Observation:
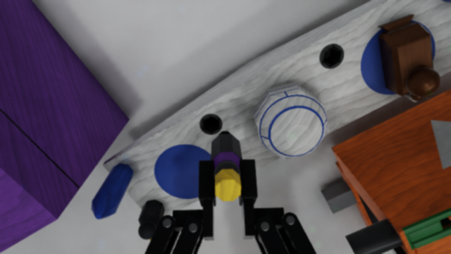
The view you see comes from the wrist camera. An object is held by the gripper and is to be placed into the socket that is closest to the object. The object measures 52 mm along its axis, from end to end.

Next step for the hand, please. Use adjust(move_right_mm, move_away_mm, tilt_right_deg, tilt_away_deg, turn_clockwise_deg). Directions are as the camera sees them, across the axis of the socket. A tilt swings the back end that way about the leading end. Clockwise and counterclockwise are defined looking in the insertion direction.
adjust(-8.0, 2.0, 0, 1, 0)

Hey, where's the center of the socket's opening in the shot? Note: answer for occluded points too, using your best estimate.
(211, 124)

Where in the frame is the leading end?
(225, 135)

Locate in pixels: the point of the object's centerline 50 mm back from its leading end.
(227, 188)

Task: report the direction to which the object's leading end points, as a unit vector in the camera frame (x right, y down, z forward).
[-0.02, -0.38, 0.92]

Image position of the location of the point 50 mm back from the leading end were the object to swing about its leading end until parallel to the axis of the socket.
(228, 190)

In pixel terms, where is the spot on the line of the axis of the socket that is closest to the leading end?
(210, 138)

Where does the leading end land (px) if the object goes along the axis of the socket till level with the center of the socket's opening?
(224, 121)
